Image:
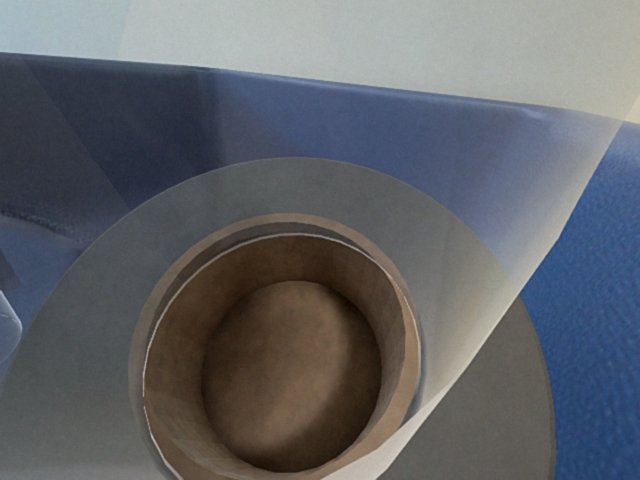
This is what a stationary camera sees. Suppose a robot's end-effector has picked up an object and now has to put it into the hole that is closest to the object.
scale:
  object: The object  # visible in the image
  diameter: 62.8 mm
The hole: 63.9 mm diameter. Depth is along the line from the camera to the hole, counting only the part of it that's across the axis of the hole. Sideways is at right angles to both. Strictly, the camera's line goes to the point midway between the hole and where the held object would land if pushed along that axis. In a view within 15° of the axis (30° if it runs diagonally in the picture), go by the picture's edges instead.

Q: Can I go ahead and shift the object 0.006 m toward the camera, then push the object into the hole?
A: No. That move goes the wrong way. Swing the object's rear end 5° toward the camera, pivoting on its leading end. Move the object 0.006 m away from the camera. Then slide it straight in.
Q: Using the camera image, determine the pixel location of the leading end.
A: (282, 335)
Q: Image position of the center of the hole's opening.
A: (276, 320)
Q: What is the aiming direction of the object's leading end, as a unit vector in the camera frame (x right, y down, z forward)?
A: [0.05, 0.64, 0.76]
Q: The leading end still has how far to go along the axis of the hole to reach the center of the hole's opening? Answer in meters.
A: 0.005 m
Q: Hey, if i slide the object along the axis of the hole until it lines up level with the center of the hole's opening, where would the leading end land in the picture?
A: (285, 342)
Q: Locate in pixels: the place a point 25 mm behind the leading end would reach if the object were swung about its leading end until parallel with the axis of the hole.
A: (264, 285)
